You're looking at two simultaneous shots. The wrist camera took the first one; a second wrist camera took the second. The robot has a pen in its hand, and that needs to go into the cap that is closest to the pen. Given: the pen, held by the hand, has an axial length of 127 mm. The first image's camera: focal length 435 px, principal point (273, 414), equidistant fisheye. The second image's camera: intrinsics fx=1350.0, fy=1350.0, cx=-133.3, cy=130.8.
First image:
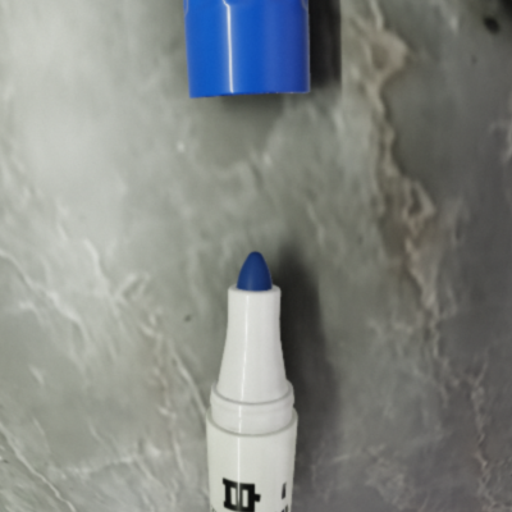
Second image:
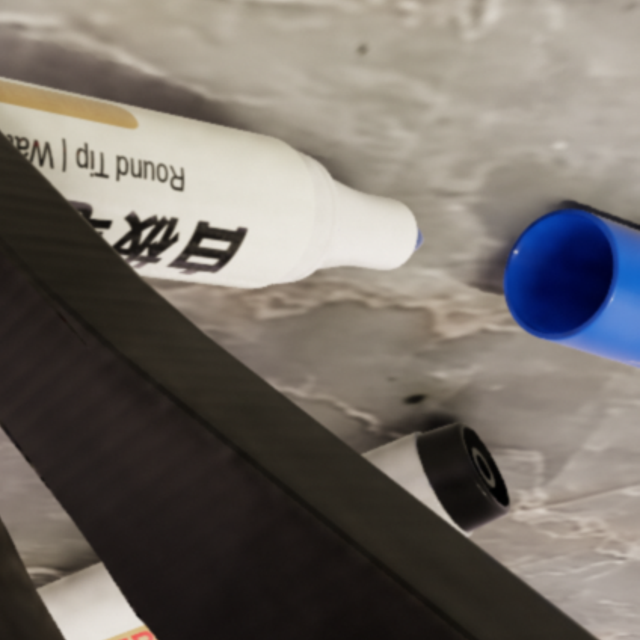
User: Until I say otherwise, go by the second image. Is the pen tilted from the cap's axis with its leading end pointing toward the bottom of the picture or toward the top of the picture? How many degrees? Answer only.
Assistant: Up, 5°
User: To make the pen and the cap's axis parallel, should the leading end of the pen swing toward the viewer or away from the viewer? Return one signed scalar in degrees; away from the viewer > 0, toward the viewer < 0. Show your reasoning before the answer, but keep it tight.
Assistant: If it were straight, the pen would be seen about 47° from end-on
It's seen about 35° from end-on
Its tail end leans 47 - 35 = 12° toward the viewer, so its leading end points away from the viewer
=> -12
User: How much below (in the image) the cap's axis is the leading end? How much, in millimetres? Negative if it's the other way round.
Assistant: +1.2
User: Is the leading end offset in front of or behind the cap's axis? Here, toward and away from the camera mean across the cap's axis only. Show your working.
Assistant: The second image: leading end at (418, 239), cap at (558, 273)
The first image: leading end at (255, 251), cap at (249, 93)
Let g be the gap along the axis, d the offset away from the second image's camera, and s the offset downward in the second image
s ≈ 1.2 mm
In the second image it looks 12.4 mm out along the axis: 0.67 g + 0.74 d = 12.4
In the first image it looks 20.2 mm out along the axis: 1.0 g + 0.01 d - 0.01 s = 20.2
Solving: g = 20.2 mm, d = -1.6 mm
=> In front
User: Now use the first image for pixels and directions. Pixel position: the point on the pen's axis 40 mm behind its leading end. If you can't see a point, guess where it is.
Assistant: (250, 497)
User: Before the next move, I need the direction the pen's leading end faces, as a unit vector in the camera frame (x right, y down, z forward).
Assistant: [0.04, -0.87, -0.48]
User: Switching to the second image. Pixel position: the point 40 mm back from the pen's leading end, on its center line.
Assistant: (119, 188)
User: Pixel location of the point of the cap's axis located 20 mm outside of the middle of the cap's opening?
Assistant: (413, 225)
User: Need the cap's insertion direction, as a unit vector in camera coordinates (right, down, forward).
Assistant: [0.90, 0.28, 0.35]
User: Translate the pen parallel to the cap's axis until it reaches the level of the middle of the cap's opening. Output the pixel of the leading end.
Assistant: (566, 288)
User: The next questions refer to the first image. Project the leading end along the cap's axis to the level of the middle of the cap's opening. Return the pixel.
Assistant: (247, 93)
